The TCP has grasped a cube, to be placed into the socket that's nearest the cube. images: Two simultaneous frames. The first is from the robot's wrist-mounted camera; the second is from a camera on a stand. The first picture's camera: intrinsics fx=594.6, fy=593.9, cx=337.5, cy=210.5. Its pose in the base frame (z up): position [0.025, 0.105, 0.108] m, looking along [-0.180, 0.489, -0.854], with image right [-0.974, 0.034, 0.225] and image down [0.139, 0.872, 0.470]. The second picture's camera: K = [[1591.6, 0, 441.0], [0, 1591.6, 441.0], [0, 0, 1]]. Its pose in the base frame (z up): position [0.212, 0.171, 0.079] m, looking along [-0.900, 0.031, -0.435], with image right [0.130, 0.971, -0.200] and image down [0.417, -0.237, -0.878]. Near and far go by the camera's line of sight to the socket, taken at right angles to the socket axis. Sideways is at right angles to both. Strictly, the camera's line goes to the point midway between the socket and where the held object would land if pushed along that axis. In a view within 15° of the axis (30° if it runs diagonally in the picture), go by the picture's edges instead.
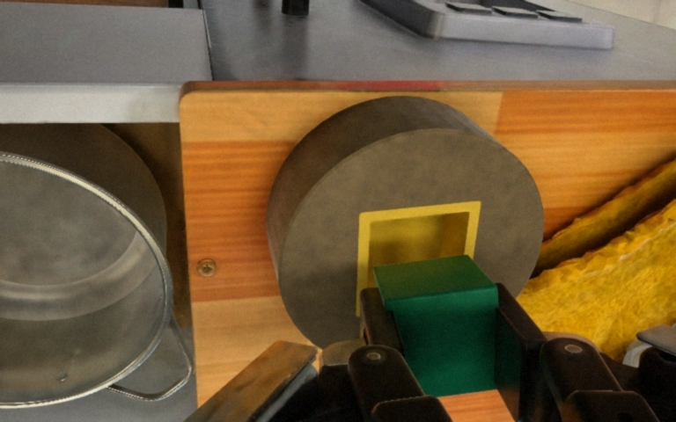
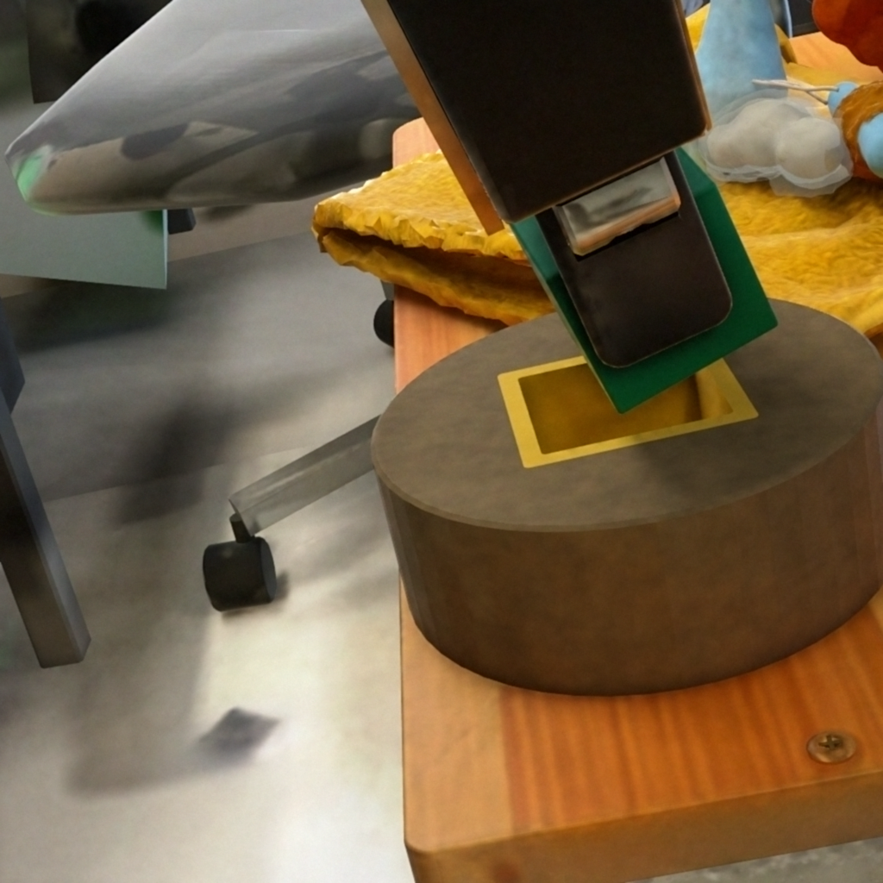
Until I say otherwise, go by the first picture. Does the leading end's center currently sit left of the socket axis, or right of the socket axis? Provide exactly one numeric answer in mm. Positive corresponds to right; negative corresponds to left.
-5
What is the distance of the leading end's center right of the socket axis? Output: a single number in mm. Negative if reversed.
-5
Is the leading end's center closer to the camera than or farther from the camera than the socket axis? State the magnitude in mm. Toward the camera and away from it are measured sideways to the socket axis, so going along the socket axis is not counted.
9 mm farther
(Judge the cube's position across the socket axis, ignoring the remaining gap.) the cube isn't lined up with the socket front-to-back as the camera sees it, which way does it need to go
forward, toward the camera
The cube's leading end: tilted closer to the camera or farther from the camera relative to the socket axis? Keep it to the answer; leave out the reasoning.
Farther
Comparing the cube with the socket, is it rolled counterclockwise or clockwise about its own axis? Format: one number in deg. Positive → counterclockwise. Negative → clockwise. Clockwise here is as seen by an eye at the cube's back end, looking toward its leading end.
+5
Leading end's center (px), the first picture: [424, 304]
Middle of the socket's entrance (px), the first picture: [416, 260]
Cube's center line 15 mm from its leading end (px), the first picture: [434, 324]
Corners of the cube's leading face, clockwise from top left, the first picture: [372, 265], [468, 253], [475, 342], [382, 354]
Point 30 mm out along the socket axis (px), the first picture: [454, 320]
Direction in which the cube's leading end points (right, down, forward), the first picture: [-0.04, -0.21, 0.98]
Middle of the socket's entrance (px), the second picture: [619, 394]
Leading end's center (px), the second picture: [669, 329]
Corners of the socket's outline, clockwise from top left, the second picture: [517, 378], [690, 339], [734, 412], [541, 455]
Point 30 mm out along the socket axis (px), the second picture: [591, 229]
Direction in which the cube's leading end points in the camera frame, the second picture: [0.45, 0.69, 0.57]
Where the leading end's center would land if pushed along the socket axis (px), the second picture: [677, 382]
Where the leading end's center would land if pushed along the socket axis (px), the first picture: [414, 286]
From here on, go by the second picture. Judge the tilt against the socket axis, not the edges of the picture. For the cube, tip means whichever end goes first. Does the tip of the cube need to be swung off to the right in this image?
No.
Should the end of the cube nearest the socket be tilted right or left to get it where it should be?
left
